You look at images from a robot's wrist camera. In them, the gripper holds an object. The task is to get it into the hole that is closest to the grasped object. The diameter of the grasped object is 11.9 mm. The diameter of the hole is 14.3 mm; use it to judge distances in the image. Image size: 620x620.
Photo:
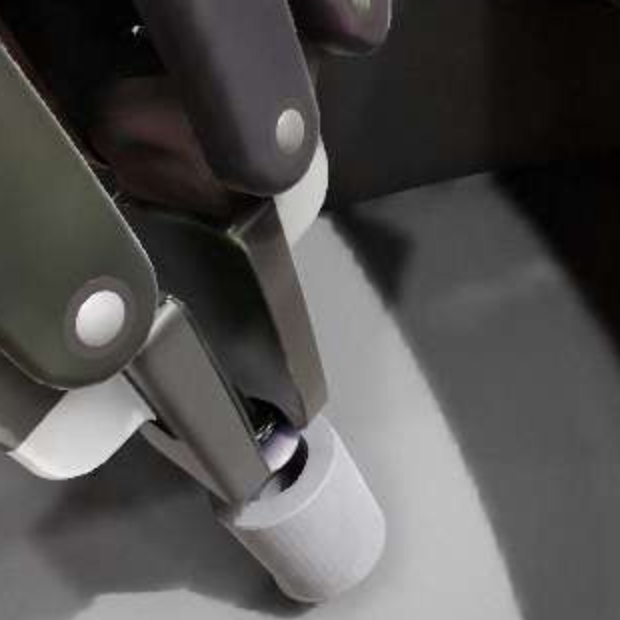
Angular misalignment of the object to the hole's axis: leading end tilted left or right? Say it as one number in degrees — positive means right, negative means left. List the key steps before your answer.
Leading end at (271, 451)
10 mm back along its center line: (234, 410)
If it were straight, that would be at (239, 409)
The difference has a component of 4.2 px left
At about 6.81 px/mm, that's 4.2 / 6.81 = 0.6 mm
Its back end leans asin(0.6 / 10) = 3° that way, so its leading end points right
Answer: 3

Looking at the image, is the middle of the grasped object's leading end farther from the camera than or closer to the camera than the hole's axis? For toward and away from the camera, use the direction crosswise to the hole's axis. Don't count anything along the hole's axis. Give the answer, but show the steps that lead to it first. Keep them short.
Leading end at (271, 451), hole at (268, 463)
Gap along the axis ≈ 2.5 mm
Pushed straight in, it lands at (278, 460)
Its miss has a component of 3.7 px closer to the camera
Scale that way ≈ 4.07 px/mm
Offset = 3.7 / 4.07 = 0.9 mm
Answer: closer

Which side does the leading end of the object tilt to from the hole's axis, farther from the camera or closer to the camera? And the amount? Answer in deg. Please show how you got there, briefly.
Leading end at (271, 451)
10 mm back along its center line: (234, 410)
If it were straight, that would be at (239, 409)
The difference has a component of 2.6 px farther from the camera
At about 3.82 px/mm, that's 2.6 / 3.82 = 0.7 mm
Its back end leans asin(0.7 / 10) = 4° that way, so its leading end points closer to the camera
Answer: closer, 4°

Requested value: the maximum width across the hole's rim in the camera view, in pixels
89 px

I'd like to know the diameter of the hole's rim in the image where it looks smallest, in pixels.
58 px

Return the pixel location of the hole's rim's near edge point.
(286, 489)

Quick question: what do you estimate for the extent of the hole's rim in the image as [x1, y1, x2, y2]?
[230, 429, 308, 501]

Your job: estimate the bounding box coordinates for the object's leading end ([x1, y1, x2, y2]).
[240, 421, 303, 482]
